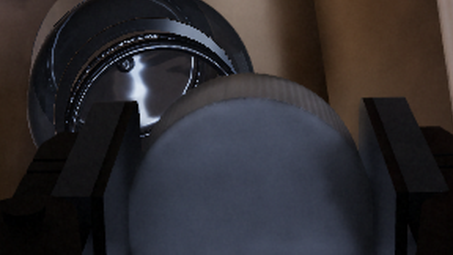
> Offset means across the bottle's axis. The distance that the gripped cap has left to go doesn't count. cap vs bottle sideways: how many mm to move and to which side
13 mm, left
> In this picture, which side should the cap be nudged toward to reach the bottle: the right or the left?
It should be nudged toward the left.
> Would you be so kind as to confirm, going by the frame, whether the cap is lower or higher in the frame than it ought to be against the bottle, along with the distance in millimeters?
Lower, 6 mm
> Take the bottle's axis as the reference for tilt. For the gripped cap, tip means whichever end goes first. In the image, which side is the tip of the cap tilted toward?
Right
